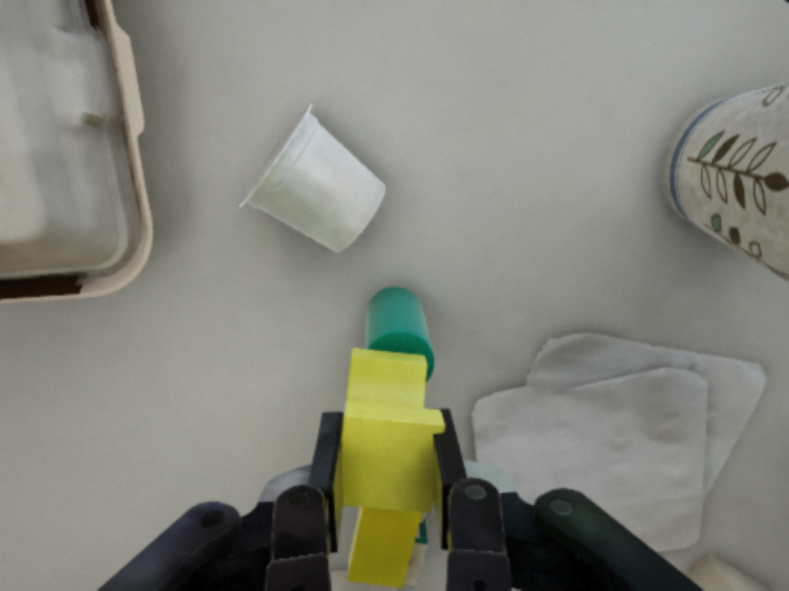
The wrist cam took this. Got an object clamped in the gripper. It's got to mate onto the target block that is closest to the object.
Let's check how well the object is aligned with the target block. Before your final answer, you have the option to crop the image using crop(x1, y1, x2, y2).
crop(250, 290, 490, 530)
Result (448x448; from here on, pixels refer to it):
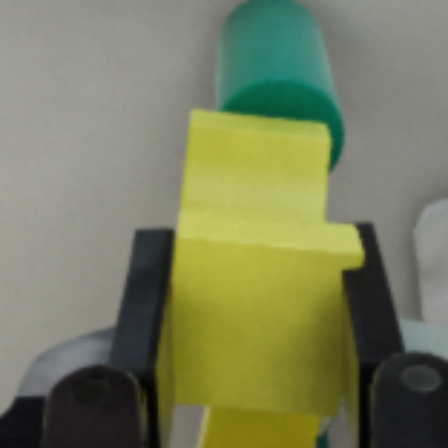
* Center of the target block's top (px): [279, 139]
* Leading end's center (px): [251, 179]
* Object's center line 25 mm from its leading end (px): [254, 230]
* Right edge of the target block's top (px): [345, 136]
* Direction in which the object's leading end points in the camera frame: [-0.04, -0.22, 0.97]
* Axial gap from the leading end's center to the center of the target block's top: 2 mm
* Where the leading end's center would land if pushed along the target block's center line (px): [251, 175]
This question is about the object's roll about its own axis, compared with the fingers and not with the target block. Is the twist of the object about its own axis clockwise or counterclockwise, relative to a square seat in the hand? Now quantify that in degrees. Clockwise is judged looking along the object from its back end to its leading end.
8.4° clockwise
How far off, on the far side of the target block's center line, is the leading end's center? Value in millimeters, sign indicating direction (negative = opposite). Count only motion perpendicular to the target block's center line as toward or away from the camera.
8
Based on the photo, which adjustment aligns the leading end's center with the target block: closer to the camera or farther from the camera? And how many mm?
8 mm closer
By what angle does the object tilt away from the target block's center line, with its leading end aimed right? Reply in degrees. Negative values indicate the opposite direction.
-1.0
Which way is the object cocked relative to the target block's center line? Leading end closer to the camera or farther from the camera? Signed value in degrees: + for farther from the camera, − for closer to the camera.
5.4
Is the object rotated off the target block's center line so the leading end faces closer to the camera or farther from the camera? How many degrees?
5.4° farther
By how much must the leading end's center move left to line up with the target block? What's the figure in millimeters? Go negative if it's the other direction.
-6
